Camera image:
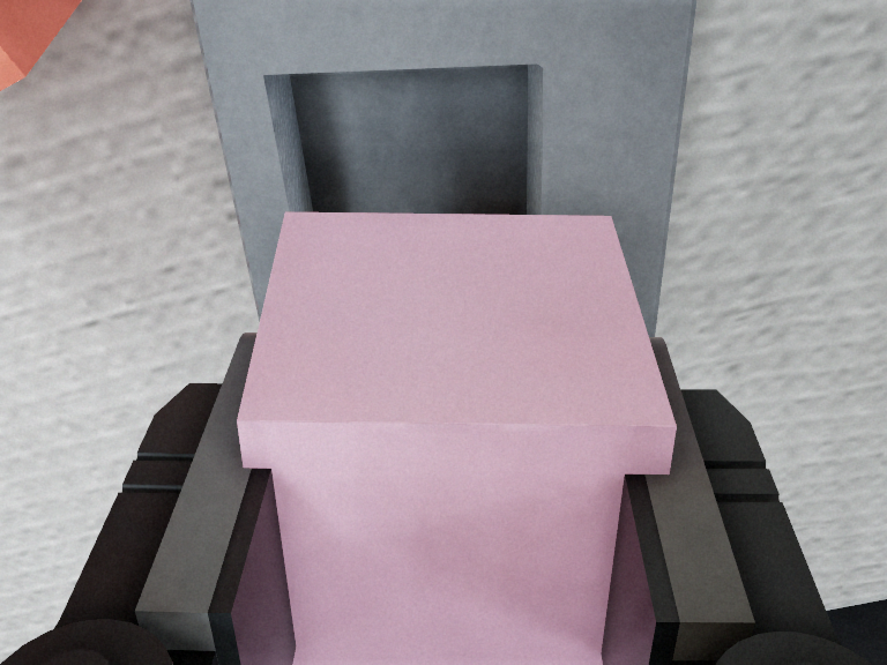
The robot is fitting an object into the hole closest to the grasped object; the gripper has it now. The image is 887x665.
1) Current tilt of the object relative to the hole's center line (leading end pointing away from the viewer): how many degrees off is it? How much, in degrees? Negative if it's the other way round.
6
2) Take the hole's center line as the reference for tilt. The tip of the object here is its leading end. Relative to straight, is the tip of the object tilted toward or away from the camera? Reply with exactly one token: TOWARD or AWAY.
AWAY
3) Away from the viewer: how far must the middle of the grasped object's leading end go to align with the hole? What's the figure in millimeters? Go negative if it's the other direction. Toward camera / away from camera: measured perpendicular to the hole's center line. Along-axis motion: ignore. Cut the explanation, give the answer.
-1
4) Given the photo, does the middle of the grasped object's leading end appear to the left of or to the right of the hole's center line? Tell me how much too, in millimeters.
Right, 4 mm
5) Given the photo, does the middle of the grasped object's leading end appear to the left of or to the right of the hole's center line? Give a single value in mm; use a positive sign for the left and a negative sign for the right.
-4
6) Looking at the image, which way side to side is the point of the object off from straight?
Right
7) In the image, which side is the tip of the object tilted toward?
Right
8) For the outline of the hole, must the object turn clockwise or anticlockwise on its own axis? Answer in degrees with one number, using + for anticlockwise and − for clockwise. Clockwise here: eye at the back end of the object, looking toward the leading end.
2
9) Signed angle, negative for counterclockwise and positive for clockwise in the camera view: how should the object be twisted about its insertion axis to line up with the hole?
-2°
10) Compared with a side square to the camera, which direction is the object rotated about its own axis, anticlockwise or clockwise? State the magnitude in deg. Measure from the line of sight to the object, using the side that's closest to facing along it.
Anticlockwise, 2°
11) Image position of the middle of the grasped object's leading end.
(451, 348)
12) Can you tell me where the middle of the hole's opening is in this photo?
(413, 190)
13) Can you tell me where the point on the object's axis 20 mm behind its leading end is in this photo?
(448, 463)
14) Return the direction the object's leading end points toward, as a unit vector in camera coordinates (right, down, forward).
[0.02, -0.56, 0.83]
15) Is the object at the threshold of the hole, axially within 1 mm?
No
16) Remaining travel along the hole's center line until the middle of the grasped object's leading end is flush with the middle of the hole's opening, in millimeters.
35 mm
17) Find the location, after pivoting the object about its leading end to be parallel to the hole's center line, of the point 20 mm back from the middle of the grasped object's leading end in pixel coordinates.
(459, 477)
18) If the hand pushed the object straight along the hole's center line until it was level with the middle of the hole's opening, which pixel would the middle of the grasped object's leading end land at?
(443, 192)
